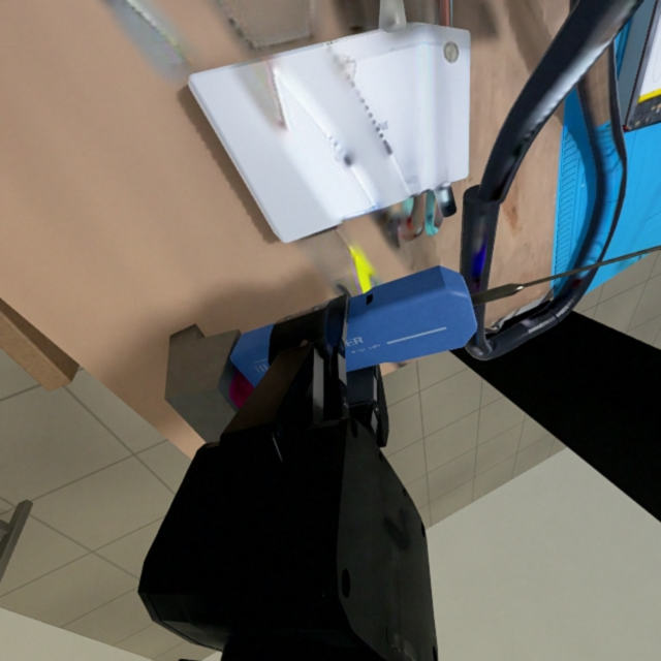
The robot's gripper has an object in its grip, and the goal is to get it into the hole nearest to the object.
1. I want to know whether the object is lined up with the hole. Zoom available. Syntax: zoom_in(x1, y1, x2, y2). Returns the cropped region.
zoom_in(170, 190, 460, 480)
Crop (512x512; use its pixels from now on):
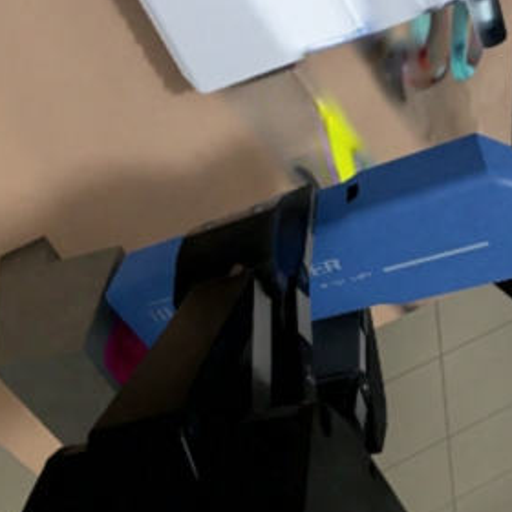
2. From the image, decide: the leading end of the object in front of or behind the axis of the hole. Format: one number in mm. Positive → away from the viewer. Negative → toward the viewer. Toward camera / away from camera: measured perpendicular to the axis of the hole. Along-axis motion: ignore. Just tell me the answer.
-2.0
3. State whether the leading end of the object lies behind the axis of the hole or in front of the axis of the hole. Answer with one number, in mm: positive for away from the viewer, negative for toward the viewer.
-2.0
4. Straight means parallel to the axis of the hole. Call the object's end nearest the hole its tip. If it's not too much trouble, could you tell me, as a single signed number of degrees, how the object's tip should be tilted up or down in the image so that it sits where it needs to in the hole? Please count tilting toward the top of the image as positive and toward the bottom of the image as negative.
+2.1°
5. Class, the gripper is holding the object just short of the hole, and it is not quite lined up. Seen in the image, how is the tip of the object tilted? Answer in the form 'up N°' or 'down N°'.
down 2.1°
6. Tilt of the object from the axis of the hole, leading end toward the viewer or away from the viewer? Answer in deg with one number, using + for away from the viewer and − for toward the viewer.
10.4
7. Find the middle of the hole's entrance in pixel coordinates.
[140, 364]
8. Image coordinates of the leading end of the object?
[139, 306]
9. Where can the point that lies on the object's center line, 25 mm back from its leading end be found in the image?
[196, 290]
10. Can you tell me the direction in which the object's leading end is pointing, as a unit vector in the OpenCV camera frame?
[-0.90, 0.26, 0.36]
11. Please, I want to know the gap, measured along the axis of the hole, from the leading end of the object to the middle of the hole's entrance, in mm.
4.9
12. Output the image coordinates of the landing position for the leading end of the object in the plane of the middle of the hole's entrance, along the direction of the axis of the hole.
[127, 308]
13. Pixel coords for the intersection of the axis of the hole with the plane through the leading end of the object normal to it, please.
[152, 361]
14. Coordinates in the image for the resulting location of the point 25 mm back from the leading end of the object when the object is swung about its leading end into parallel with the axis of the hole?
[202, 292]
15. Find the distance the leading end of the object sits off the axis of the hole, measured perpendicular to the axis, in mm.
21.2
